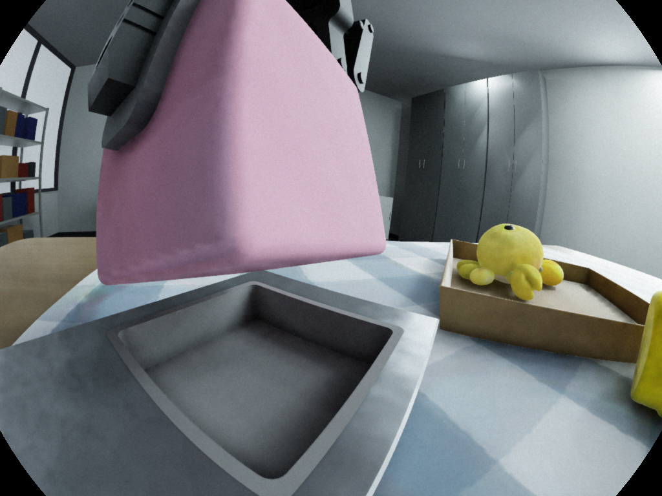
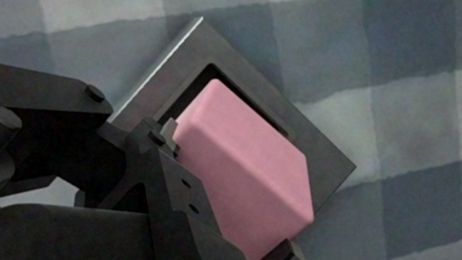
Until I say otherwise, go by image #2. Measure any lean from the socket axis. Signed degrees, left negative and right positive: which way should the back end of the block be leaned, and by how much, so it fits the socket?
+19°
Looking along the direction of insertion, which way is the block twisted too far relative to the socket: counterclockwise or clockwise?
counterclockwise
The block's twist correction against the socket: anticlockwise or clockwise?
The twist correction is clockwise.
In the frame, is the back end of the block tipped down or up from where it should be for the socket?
down
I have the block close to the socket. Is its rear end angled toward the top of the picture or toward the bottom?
Bottom
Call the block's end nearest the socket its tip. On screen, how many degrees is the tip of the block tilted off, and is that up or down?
8°, up
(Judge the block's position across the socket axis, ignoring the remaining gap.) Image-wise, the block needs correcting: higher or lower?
Higher
